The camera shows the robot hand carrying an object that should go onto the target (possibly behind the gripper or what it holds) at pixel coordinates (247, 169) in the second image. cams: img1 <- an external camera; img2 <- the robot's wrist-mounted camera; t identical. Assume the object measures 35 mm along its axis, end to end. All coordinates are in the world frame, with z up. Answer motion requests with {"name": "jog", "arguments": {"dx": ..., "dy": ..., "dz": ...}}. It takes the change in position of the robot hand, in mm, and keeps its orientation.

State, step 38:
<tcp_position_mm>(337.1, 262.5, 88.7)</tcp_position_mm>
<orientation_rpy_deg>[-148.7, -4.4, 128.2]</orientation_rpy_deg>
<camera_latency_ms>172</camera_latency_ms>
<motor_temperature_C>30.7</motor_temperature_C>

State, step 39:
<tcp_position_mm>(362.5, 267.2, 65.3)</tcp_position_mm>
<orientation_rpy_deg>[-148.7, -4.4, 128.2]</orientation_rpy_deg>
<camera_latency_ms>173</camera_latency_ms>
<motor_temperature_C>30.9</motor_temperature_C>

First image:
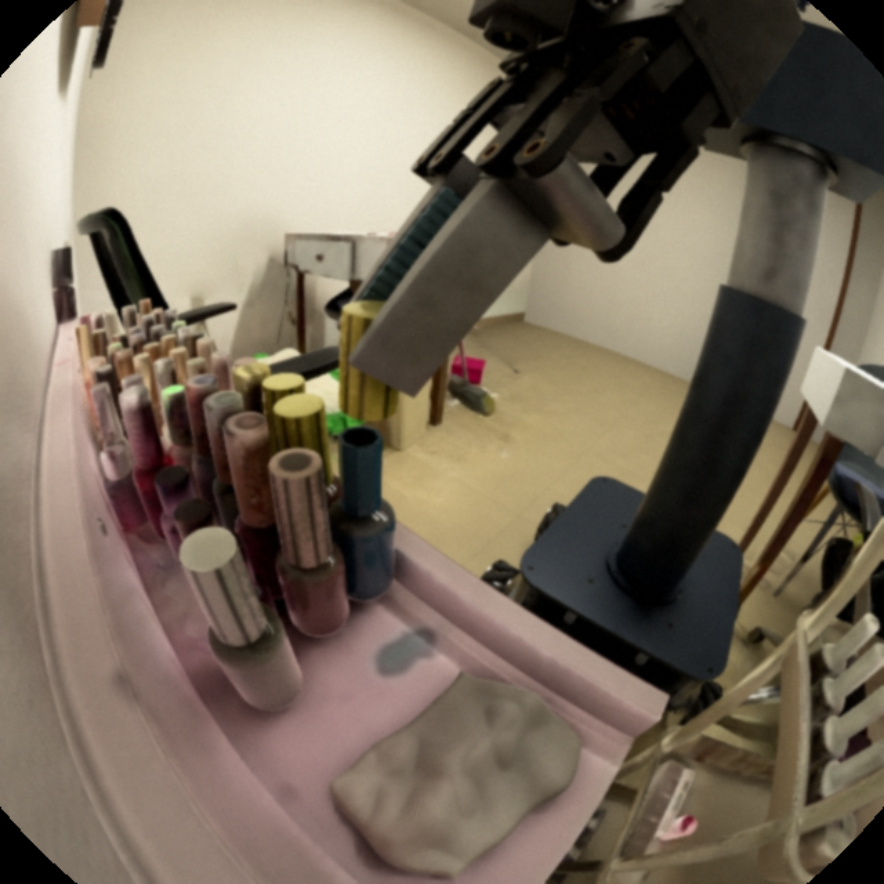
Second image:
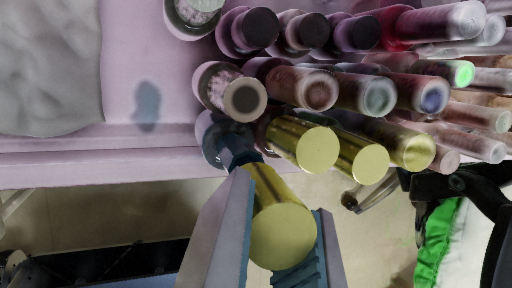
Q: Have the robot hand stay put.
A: {"name": "jog", "arguments": {"dx": 0.0, "dy": 0.0, "dz": 0.0}}
